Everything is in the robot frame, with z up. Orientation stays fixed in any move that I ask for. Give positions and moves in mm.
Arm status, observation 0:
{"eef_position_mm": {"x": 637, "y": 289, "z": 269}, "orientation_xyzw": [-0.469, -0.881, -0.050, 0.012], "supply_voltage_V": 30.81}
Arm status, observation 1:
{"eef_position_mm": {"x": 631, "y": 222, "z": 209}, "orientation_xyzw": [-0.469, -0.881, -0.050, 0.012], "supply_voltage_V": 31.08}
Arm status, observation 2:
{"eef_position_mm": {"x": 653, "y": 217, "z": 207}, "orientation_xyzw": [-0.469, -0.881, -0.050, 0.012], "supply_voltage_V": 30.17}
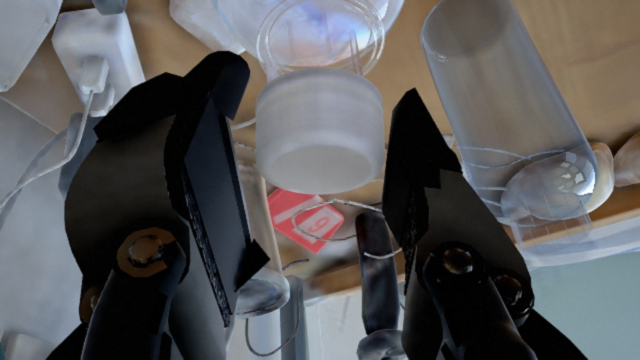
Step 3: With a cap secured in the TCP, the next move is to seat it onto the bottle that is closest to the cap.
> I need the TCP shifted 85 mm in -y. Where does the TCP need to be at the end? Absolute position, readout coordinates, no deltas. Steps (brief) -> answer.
Now at {"x": 653, "y": 217, "z": 207}
Move by {"x": 0, "y": -85, "z": 0}
x: 653 + 0 = 653
y: 217 - 85 = 132
z: 207 + 0 = 207
Final answer: {"x": 653, "y": 132, "z": 207}
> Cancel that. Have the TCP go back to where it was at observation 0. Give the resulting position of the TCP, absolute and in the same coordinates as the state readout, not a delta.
{"x": 637, "y": 289, "z": 269}
